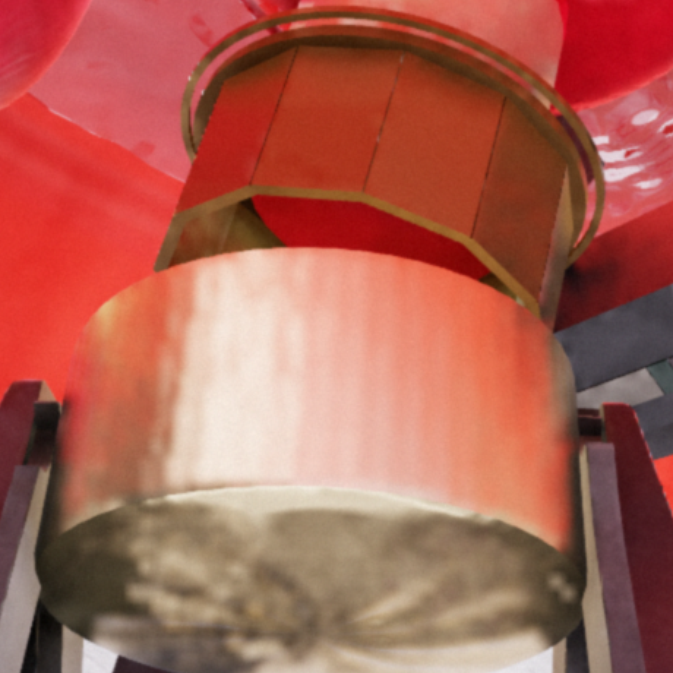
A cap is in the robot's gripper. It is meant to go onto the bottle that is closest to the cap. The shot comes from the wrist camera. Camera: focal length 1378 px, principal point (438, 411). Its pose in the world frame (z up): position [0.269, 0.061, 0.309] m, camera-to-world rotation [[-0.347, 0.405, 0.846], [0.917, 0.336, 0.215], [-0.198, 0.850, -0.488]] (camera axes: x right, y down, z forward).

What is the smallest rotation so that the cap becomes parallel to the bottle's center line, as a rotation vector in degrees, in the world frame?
[11, 3, 0]
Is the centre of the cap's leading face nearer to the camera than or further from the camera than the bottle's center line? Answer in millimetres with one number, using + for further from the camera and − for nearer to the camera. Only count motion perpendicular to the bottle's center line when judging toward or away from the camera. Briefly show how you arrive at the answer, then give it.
Leading end at (326, 390), bottle at (349, 317)
Gap along the axis ≈ 12.7 mm
Pushed straight on, it lands at (356, 283)
Its miss has a component of 34.1 px nearer to the camera
Scale that way ≈ 5.3 px/mm
Offset = 34.1 / 5.3 = 6.4 mm
Answer: -6.4
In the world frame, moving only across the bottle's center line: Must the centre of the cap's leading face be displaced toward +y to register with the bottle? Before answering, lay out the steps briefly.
Move to the right ≈ 0.2 mm, along [-0.15, 0.99, 0.00]
Move further from the camera ≈ 6.4 mm, along [0.99, 0.15, 0.00]
y: 0.2 × 0.99 + 6.4 × 0.15 = 1.2 mm
Answer: yes
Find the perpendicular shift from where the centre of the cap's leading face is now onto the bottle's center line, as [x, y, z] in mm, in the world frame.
[6.3, 1.2, 0.0]
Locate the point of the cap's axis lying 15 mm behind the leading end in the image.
(318, 534)
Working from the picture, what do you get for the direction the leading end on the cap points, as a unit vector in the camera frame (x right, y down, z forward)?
[0.01, -0.87, 0.49]
